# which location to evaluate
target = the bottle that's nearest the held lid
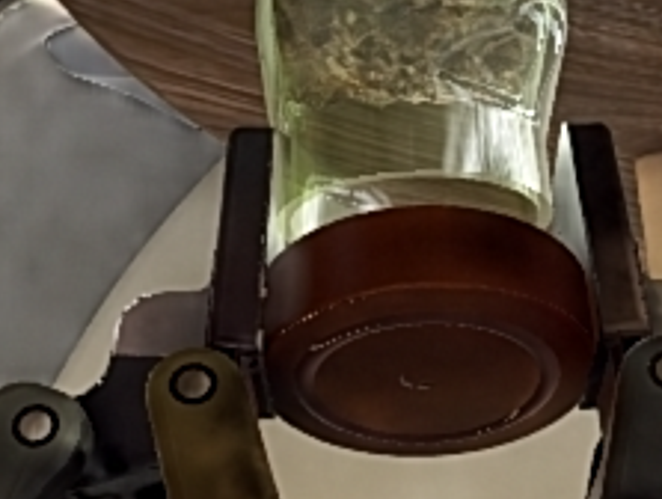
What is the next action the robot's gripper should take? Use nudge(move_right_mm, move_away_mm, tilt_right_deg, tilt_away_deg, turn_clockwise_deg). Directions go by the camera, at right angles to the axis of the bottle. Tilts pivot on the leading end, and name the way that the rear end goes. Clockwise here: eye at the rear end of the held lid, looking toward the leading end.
nudge(-0.6, -0.1, 0, 18, 0)

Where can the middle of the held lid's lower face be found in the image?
(423, 307)

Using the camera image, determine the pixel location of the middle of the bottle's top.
(415, 224)

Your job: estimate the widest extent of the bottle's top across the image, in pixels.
277

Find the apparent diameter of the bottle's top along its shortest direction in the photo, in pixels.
96

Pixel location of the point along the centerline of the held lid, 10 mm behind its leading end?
(426, 370)

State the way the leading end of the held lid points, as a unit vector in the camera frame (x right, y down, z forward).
[-0.05, -0.65, 0.76]

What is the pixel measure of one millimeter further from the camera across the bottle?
2.5

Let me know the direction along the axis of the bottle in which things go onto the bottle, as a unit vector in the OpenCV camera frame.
[-0.05, -0.85, 0.53]

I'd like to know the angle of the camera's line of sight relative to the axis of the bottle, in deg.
70

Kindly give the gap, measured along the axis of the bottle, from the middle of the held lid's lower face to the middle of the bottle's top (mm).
12.1

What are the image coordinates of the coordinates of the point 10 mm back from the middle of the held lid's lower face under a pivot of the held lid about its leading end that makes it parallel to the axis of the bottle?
(426, 378)
